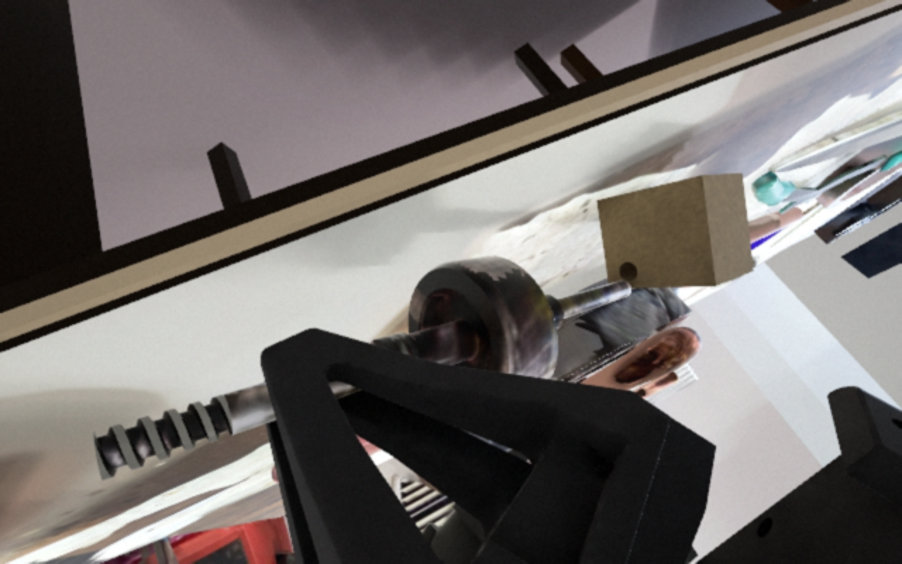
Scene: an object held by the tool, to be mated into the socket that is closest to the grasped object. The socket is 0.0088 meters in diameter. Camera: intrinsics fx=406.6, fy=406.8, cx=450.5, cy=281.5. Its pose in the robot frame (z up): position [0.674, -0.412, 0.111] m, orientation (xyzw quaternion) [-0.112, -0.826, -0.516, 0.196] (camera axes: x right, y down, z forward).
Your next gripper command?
Swing the object's tail end 5° to the far side, pivoting on its leading end. Move the object 7 mm toward the top of the picture and 4 mm to the near side. Then push it straight in.
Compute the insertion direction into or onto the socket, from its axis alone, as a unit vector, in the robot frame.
[-0.91, 0.41, 0.00]
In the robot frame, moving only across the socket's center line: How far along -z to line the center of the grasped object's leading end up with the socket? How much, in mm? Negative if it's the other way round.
5
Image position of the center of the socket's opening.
x=628, y=271
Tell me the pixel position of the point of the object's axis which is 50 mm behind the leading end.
x=558, y=309
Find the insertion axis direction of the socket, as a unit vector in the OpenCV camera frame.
[0.81, -0.17, 0.56]
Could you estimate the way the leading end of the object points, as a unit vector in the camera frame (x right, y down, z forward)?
[0.76, -0.15, 0.63]
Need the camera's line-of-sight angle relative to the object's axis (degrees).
29°
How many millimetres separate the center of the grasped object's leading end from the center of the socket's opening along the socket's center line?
1 mm
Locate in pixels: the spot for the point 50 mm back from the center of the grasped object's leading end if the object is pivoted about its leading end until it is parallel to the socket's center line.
x=549, y=311
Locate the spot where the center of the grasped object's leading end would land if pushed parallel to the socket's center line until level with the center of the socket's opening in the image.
x=624, y=288
